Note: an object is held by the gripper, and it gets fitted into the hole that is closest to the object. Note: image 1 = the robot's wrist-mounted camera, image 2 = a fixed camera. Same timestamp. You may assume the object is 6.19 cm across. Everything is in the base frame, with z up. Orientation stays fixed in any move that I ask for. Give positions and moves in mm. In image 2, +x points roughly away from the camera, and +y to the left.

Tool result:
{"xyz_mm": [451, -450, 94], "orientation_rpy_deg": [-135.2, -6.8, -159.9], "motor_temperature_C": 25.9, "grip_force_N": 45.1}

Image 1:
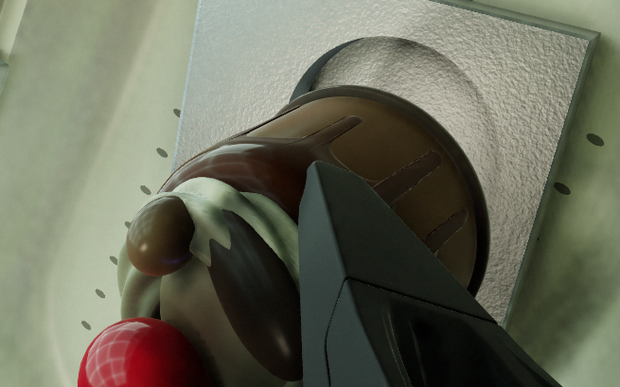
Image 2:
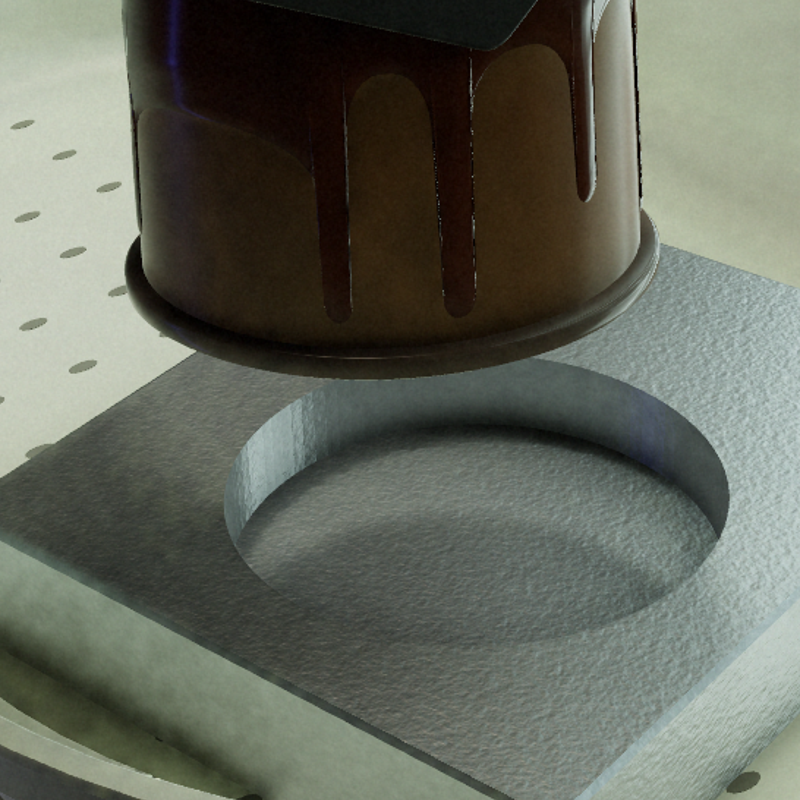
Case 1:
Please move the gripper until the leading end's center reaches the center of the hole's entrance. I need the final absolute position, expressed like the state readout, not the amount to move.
[454, -460, 59]
